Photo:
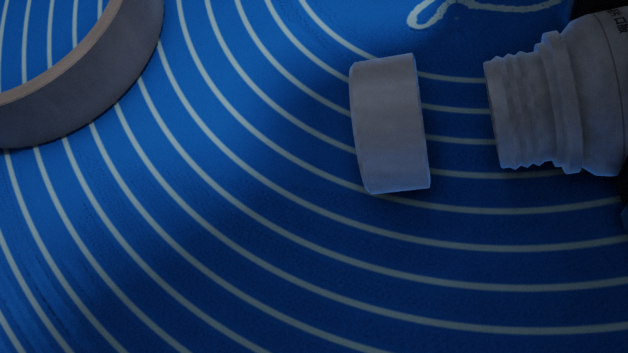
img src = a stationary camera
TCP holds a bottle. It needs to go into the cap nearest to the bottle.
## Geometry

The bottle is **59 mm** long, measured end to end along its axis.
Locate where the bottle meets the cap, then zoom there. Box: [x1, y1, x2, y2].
[338, 0, 628, 290]
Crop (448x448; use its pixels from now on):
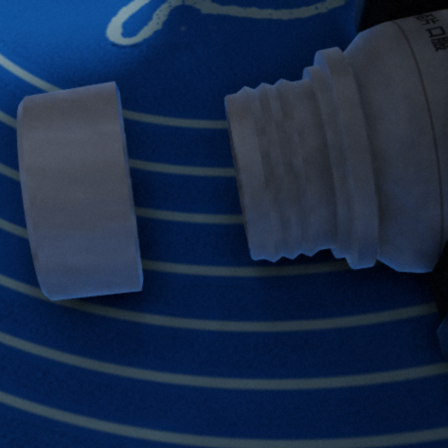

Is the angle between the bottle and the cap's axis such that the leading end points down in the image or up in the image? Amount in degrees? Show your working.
Leading end at [237, 178]
20 mm back along its center line: [379, 152]
If it were straight, that would be at [378, 159]
The difference has a component of 6.5 px up in the image
At about 6.88 px/mm, that's 6.5 / 6.88 = 0.9 mm
Its back end leans asin(0.9 / 20) = 3° that way, so its leading end points down in the image
So: Down, 3°

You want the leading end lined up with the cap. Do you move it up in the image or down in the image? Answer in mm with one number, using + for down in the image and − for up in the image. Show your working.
Leading end at [237, 178], cap at [131, 186]
Gap along the axis ≈ 15.8 mm
Pushed straight in, it lands at [132, 193]
Its miss has a component of 6.7 px down in the image
Scale that way ≈ 6.57 px/mm
Offset = 6.7 / 6.57 = 1.0 mm
So: -1.0

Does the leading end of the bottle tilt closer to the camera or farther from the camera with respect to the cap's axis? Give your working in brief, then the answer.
If it were straight, the bottle would be seen about 96° from end-on
It's seen about 91° from end-on
Its back end leans 96 - 91 = 5° closer to the camera, so its leading end points farther from the camera
So: Farther

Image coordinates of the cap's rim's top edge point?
[119, 95]

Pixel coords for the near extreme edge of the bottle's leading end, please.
[240, 178]

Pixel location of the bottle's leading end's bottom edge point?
[251, 260]

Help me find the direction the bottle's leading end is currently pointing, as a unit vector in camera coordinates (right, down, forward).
[-0.95, 0.16, 0.26]

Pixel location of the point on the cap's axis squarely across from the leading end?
[238, 171]

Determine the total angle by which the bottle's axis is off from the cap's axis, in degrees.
5°
